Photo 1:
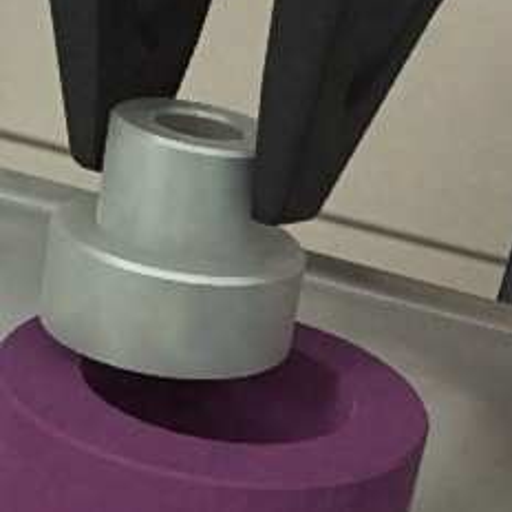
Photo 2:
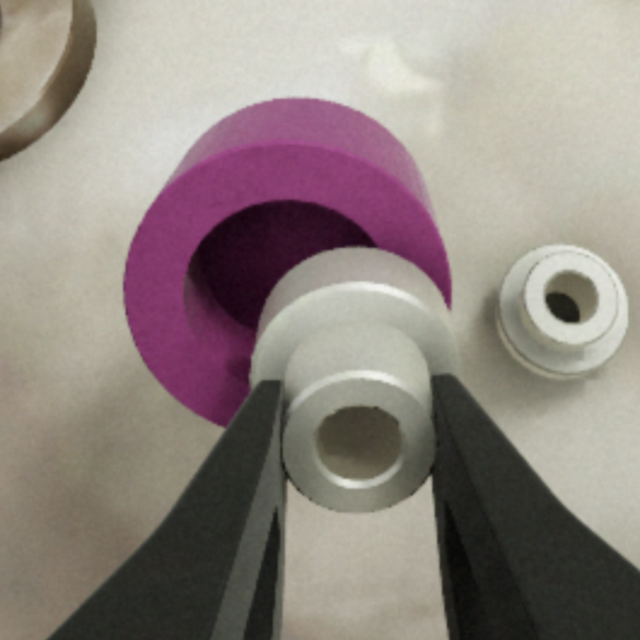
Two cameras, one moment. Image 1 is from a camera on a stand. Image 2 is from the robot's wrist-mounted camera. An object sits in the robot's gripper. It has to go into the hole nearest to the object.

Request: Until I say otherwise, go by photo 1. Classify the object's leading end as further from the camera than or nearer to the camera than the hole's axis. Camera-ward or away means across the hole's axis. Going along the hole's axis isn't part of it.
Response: Further

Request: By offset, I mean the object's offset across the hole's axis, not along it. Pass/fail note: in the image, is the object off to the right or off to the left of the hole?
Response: Off to the left
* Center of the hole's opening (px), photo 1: [222, 381]
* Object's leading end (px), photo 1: [167, 326]
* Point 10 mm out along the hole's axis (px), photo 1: [236, 304]
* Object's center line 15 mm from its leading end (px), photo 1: [186, 212]
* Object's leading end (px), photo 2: [355, 336]
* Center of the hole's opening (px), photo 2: [288, 298]
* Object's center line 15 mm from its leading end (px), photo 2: [357, 393]
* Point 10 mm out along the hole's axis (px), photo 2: [283, 331]
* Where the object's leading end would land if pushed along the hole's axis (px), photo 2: [354, 329]
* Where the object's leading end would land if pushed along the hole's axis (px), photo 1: [165, 341]
